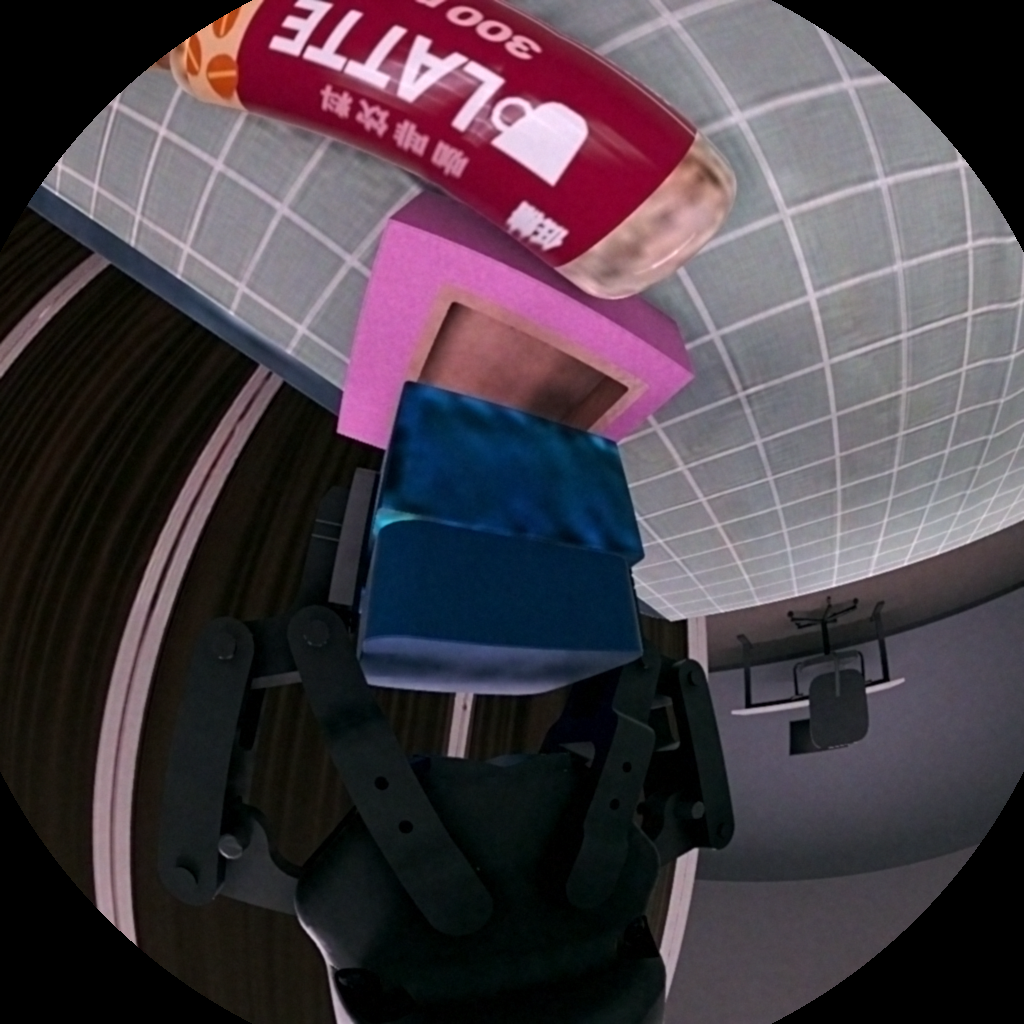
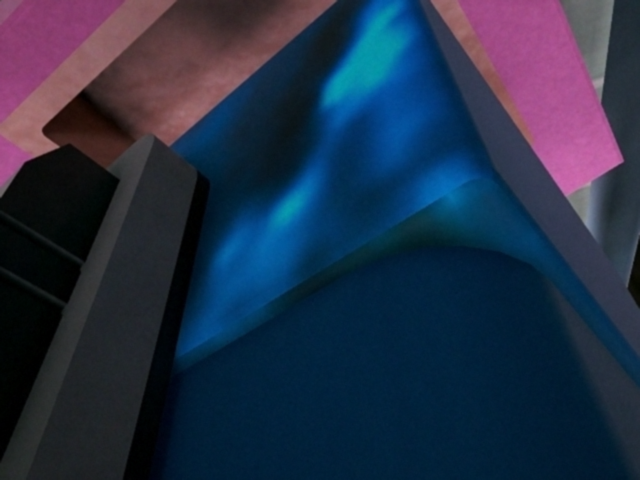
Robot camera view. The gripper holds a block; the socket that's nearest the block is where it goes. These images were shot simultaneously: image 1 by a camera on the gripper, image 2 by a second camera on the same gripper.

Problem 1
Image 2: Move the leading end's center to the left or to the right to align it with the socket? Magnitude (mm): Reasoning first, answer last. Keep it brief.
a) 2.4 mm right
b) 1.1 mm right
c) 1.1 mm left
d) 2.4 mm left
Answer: Leading end at (345, 262), socket at (295, 137)
Gap along the axis ≈ 34.1 mm
Pushed straight in, it lands at (309, 141)
Its miss has a component of 12.0 px to the right
Scale that way ≈ 5.04 px/mm
Offset = 12.0 / 5.04 = 2.4 mm
Final answer: d

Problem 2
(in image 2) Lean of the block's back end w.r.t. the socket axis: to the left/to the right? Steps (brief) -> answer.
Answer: Leading end at (345, 262)
30 mm back along its center line: (359, 445)
If it were straight, that would be at (399, 444)
The difference has a component of 39.0 px to the left
At about 8.66 px/mm, that's 39.0 / 8.66 = 4.5 mm
Its back end leans asin(4.5 / 30) = 9° that way, so its leading end points to the right
Final answer: left

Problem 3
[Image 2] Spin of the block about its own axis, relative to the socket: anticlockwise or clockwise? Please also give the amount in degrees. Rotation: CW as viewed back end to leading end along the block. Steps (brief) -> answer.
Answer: Across its leading end, its midline runs from (208, 344) to (532, 148)
Matched to the socket, that would run from (200, 340) to (538, 157)
So it's rolled about 3° anticlockwise
Final answer: anticlockwise, 3 degrees

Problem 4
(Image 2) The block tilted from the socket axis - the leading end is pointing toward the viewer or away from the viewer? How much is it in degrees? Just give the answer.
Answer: away, 3 degrees

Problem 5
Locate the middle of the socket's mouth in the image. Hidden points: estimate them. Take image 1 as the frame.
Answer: (503, 406)

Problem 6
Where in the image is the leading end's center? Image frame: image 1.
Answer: (481, 479)

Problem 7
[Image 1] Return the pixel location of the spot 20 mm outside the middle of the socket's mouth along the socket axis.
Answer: (496, 446)

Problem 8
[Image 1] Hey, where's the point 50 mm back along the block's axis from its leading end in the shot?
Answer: (481, 633)

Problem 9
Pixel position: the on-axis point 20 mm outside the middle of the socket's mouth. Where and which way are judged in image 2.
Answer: (312, 201)

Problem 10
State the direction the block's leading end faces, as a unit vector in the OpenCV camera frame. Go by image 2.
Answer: [-0.02, -0.67, 0.74]

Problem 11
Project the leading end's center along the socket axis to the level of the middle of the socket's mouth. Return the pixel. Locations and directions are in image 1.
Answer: (495, 405)

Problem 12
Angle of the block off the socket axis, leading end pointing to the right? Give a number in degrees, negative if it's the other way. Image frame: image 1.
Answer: -8

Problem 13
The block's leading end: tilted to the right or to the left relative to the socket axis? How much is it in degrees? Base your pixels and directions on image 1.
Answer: left, 8 degrees
